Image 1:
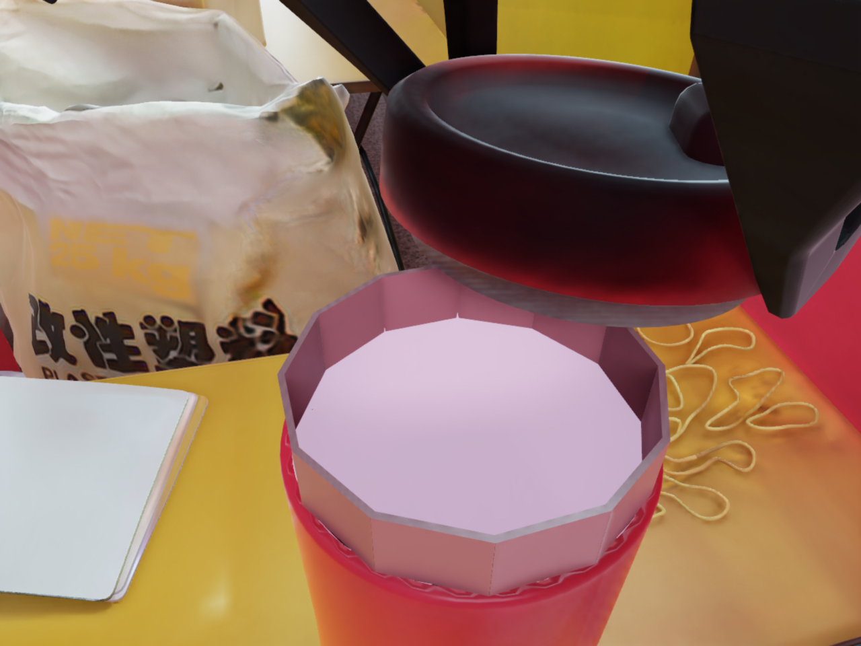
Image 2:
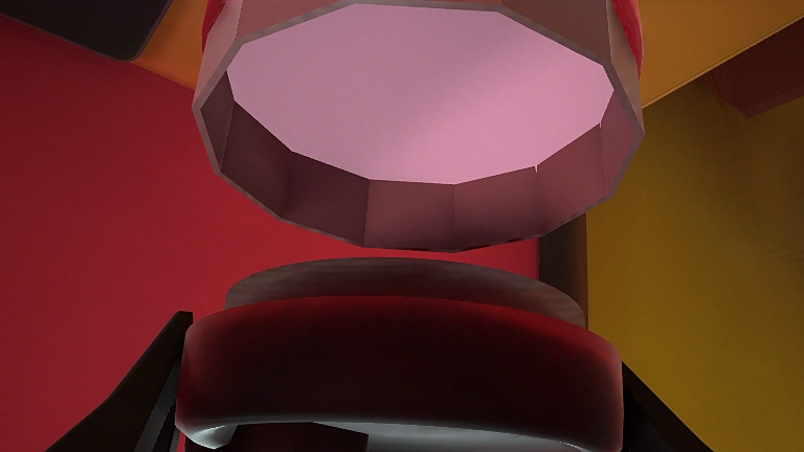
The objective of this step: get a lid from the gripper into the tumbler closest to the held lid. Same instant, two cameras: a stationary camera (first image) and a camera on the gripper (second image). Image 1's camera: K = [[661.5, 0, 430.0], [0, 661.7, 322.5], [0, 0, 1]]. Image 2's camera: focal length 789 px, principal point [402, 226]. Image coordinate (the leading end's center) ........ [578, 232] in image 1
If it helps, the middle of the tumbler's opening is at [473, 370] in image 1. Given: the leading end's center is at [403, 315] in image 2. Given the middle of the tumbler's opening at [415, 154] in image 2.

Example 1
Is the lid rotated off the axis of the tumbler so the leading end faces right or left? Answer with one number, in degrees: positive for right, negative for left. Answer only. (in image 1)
-4
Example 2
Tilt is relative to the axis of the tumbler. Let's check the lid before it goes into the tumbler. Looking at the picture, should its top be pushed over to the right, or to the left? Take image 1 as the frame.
Left
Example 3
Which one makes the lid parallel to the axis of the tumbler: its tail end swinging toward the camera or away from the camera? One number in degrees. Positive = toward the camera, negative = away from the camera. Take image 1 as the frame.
5
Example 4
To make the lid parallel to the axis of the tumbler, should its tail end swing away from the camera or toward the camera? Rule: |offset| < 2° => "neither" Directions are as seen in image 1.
Toward
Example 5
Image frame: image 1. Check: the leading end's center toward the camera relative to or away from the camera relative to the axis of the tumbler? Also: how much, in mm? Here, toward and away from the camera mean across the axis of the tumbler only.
Away, 28.0 mm
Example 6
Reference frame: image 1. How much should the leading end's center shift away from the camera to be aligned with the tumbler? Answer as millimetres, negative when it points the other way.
-28.0
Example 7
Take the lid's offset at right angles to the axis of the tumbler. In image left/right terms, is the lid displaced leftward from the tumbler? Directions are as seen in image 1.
No
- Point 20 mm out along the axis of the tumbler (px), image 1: [477, 290]
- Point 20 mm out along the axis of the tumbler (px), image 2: [410, 254]
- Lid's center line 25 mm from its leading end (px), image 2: [396, 441]
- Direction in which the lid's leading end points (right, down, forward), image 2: [0.06, -0.93, 0.37]
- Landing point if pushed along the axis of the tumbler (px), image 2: [407, 240]
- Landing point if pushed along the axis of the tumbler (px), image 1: [567, 298]
